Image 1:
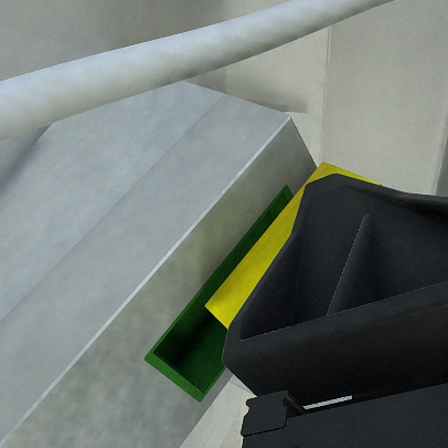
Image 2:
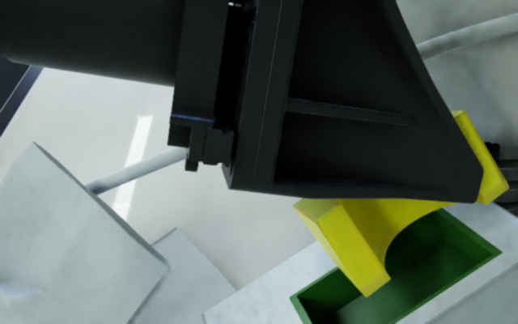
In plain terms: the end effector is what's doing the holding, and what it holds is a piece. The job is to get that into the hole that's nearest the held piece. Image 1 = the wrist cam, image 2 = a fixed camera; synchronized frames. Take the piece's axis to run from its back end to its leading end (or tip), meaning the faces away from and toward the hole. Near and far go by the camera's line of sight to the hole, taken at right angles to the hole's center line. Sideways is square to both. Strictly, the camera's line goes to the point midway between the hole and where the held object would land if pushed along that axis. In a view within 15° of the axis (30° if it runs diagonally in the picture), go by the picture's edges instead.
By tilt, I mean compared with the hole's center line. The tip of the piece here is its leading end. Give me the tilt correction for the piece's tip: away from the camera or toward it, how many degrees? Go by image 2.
Away from the camera, 13°
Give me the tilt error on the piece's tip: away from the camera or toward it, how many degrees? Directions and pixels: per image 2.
Toward the camera, 13°
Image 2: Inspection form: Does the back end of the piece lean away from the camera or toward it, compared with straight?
The back end leans 13° away from the camera.
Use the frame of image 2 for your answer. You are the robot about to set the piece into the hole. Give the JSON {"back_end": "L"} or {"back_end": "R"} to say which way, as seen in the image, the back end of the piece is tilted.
{"back_end": "L"}
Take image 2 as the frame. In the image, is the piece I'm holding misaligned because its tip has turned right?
Yes
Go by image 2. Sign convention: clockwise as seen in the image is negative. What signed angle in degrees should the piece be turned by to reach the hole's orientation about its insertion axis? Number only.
-2
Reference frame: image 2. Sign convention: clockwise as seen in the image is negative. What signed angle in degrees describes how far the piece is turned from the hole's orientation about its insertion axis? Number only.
2
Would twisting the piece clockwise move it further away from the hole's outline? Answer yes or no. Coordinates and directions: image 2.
No
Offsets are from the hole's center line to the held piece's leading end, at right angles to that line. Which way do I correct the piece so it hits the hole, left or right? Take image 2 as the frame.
left
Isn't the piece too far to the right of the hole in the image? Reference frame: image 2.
Yes
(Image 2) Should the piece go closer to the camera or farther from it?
Closer
